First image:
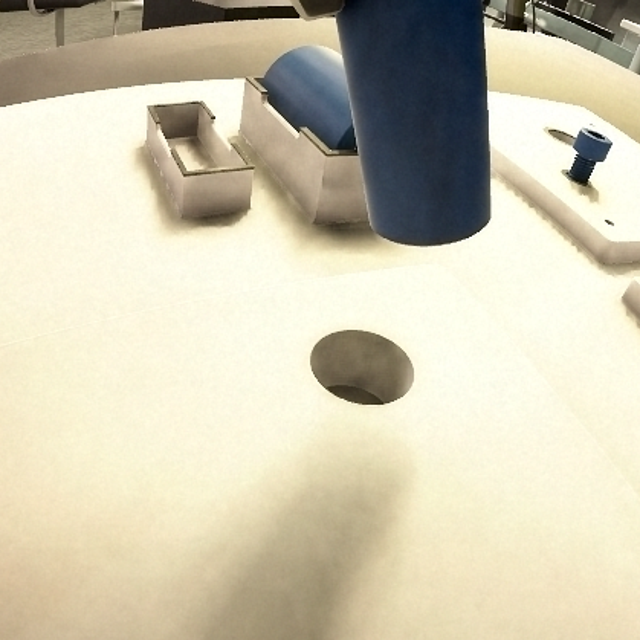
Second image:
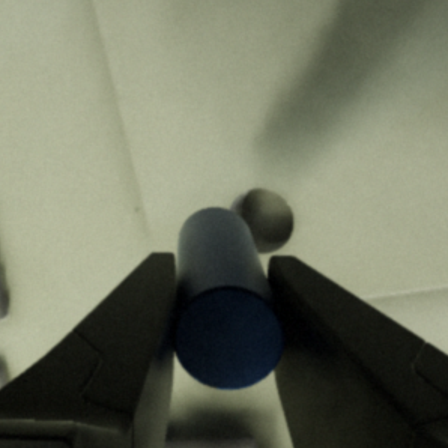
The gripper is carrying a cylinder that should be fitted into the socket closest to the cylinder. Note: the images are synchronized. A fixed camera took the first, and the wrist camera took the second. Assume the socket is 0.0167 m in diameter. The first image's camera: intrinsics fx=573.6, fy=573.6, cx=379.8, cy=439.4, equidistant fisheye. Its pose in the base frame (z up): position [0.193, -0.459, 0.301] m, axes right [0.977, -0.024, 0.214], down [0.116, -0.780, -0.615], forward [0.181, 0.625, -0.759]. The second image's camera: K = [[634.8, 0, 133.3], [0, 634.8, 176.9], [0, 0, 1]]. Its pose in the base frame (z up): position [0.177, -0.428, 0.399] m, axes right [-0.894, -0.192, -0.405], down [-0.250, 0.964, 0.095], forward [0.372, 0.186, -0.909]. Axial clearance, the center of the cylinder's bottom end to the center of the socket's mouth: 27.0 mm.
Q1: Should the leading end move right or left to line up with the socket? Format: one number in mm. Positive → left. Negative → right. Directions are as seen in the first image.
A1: +3
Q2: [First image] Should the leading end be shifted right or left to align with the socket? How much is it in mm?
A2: 3 mm left
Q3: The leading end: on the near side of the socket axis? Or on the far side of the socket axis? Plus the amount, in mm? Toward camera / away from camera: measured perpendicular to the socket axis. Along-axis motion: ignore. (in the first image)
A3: 2 mm to the far side
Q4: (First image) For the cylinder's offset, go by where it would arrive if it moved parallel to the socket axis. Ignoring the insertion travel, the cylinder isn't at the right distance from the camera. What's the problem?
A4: It's too far from the camera.
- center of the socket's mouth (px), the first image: (362, 364)
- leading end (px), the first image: (430, 217)
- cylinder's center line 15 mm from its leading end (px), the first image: (420, 111)
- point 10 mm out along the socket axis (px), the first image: (376, 316)
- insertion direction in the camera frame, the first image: [-0.21, 0.61, 0.76]
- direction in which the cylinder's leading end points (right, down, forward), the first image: [0.13, 0.63, 0.77]
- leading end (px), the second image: (214, 242)
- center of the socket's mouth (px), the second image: (260, 220)
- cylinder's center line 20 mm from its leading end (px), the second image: (218, 272)
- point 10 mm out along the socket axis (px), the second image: (250, 227)
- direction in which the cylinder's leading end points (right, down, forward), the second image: [0.08, -0.19, 0.98]
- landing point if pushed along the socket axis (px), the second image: (244, 222)
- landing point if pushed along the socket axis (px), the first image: (385, 361)
